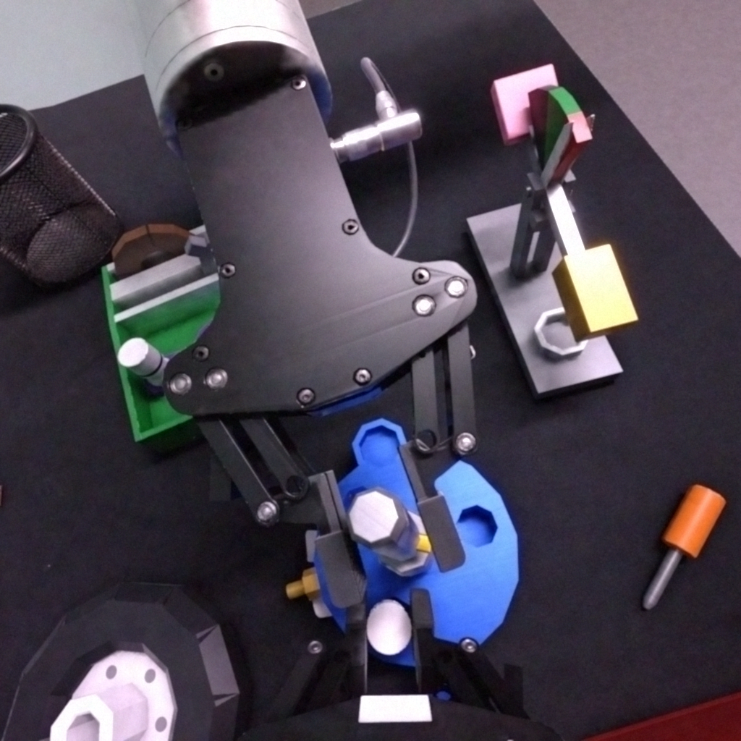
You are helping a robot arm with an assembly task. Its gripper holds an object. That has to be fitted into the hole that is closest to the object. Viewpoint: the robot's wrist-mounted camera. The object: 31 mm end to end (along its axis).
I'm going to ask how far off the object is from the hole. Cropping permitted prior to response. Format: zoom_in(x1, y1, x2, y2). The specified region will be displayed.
zoom_in(330, 590, 440, 700)
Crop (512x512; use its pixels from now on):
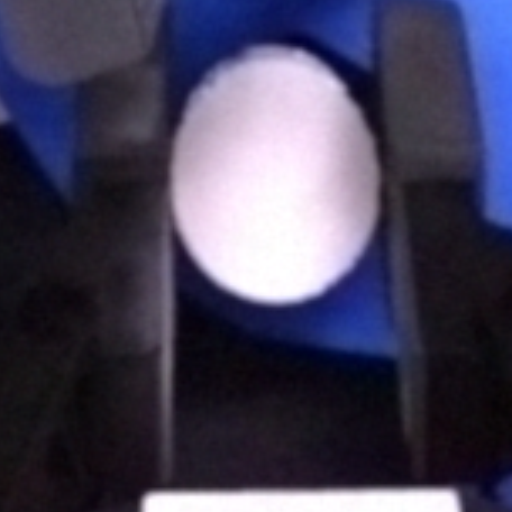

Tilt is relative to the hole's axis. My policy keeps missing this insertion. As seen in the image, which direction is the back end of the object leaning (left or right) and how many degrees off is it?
Right, 8 degrees

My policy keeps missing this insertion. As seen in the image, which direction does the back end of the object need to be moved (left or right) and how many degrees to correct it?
Left, 8 degrees

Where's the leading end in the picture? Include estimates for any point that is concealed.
[271, 148]

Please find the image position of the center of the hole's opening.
[295, 143]

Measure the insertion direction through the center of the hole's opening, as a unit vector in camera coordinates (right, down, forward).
[0.16, 0.41, 0.90]

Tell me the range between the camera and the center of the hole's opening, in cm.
24.1 cm

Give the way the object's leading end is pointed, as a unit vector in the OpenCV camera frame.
[0.03, 0.42, 0.91]

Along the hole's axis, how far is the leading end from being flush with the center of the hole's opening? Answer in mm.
Hard to tell from nearly end-on: roughly 0 to 7 mm. A look from the side would help.

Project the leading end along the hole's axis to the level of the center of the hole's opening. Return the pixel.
[274, 146]

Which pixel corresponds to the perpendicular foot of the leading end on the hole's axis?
[292, 145]

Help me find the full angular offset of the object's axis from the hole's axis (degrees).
8°
